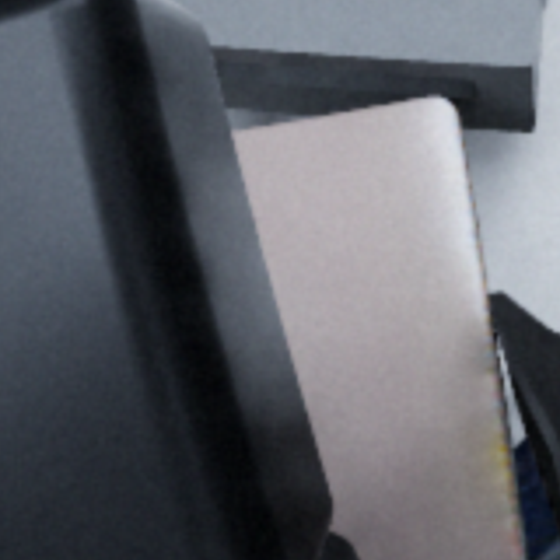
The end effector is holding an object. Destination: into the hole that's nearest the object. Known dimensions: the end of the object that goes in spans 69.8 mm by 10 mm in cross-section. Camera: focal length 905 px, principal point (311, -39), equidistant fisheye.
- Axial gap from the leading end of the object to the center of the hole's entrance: 12.5 mm
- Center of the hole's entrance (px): (325, 78)

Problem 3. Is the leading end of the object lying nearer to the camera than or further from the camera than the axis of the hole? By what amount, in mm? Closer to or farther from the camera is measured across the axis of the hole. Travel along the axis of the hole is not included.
Can't tell exactly from this view: probably between 7.0 mm nearer and 3.0 mm further. I'd look again from closer, or from another side.

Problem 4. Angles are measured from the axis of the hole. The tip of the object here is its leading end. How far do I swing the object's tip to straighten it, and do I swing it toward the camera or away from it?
6°, toward the camera
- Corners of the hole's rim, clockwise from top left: (177, 57), (475, 79), (478, 98), (194, 76)
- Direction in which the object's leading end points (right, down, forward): [-0.09, -0.83, 0.55]

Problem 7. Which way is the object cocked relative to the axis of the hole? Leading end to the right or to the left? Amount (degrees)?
15 deg left

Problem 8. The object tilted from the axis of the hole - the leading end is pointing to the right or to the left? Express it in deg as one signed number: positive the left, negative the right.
15
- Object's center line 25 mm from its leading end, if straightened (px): (285, 230)
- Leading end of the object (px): (305, 124)
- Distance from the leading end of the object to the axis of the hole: 2.7 mm
